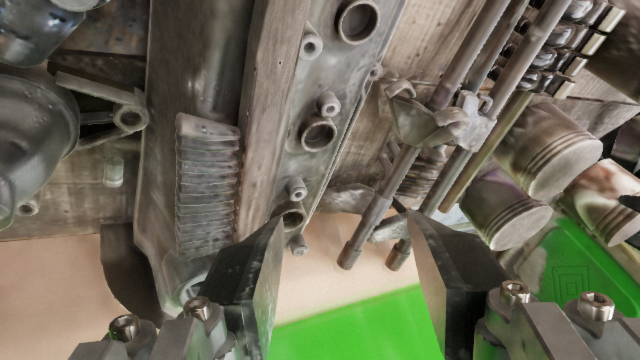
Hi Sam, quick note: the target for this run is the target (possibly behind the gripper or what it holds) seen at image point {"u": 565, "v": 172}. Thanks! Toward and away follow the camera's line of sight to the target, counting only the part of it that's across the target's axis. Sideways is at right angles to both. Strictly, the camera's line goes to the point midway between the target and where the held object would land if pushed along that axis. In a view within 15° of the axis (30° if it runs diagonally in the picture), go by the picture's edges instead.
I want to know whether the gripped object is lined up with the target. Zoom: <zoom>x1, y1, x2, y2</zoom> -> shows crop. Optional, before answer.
<zoom>470, 90, 640, 260</zoom>
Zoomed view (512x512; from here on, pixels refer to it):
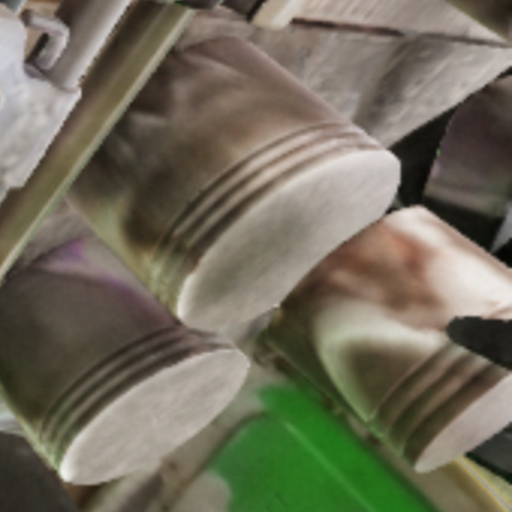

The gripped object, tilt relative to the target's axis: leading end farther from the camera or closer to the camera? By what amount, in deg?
closer, 3 degrees

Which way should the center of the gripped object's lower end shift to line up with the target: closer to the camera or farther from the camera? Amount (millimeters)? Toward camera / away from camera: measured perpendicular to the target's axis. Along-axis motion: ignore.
Can't tell exactly from this view: somewhere between 3 mm farther and 14 mm farther. A closer look or another angle would help.

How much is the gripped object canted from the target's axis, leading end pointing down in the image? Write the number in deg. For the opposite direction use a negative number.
4

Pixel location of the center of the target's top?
(287, 247)

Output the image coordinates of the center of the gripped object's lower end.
(344, 278)

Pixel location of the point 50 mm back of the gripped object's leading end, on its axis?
(498, 399)

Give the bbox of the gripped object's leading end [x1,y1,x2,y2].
[264, 205, 427, 345]

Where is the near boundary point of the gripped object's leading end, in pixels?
(322, 257)

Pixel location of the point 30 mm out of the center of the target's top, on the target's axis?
(362, 315)

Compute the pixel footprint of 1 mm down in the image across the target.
3.5

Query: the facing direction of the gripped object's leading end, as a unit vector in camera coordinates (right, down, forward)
[-0.42, -0.66, 0.62]

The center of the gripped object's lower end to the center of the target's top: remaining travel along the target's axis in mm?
20 mm

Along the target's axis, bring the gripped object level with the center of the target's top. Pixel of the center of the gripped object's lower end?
(294, 232)

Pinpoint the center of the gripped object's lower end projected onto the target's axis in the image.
(337, 292)
